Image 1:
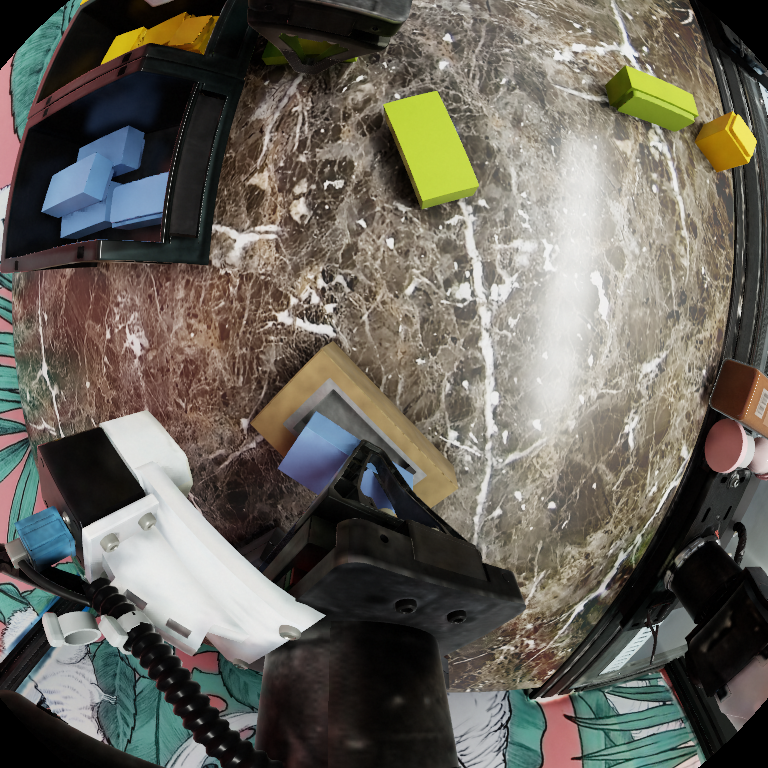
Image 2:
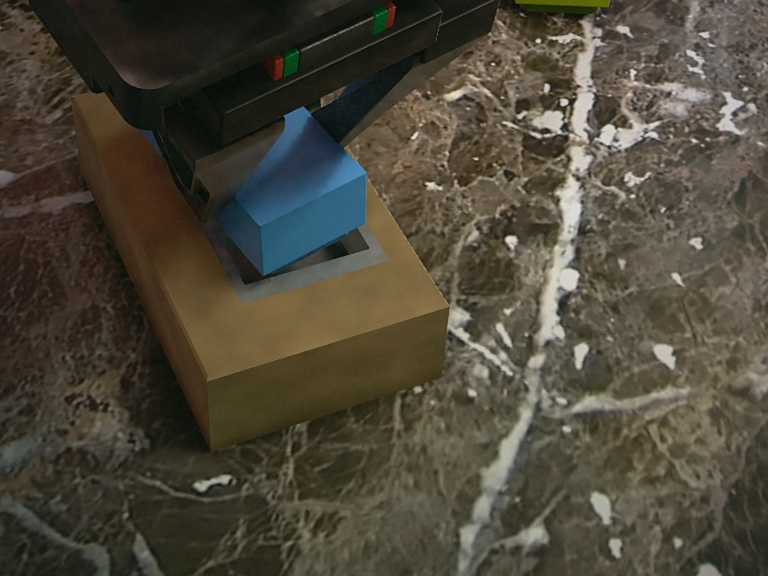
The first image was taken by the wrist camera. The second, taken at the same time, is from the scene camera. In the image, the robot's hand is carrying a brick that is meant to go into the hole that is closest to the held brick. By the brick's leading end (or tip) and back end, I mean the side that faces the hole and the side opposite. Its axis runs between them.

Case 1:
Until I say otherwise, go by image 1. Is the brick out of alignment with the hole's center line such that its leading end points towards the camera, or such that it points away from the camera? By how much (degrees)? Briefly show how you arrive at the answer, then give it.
If it were straight, the brick would be seen about 29° from end-on
It's seen about 33° from end-on
Its back end leans 33 - 29 = 4° away from the camera, so its leading end points towards the camera
So: 4° towards
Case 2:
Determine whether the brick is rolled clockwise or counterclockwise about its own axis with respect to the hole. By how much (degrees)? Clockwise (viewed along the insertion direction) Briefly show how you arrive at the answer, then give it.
Across its leading end, its midline runs from x=308, y=429 to x=393, y=485
Matched to the hole, that would run from x=313, y=423 to x=387, y=490
So it's rolled about 11° counterclockwise
So: 11° counterclockwise
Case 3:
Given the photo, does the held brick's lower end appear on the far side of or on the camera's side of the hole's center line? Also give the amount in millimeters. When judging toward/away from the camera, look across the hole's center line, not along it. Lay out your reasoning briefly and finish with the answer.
Image 1: leading end at x=351, y=458, hole at x=354, y=450
Image 2: leading end at x=249, y=186, hole at x=260, y=183
Let g be the gap along the axis, d the offset away from image 1's camera, and s the offset to the right in image 1
s ≈ 0.0 mm
In image 1 it looks 4.7 mm out along the axis: 0.47 g + 0.88 d = 4.7
In image 2 it looks -1.0 mm out along the axis: 0.73 g - 0.51 d - 0.46 s = -1.0
Solving: g = 1.7 mm, d = 4.4 mm
So: 4.4 mm to the far side
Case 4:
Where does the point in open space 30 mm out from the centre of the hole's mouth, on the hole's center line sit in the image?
x=344, y=478
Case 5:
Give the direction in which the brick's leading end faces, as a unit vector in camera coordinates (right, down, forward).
[0.08, -0.33, 0.94]
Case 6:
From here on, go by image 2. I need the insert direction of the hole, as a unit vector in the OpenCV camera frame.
[-0.05, 0.68, 0.73]
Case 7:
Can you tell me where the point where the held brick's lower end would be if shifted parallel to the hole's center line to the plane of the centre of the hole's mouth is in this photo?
x=249, y=191
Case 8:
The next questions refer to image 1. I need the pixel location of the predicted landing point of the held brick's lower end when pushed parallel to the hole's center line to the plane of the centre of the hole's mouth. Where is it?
x=352, y=457
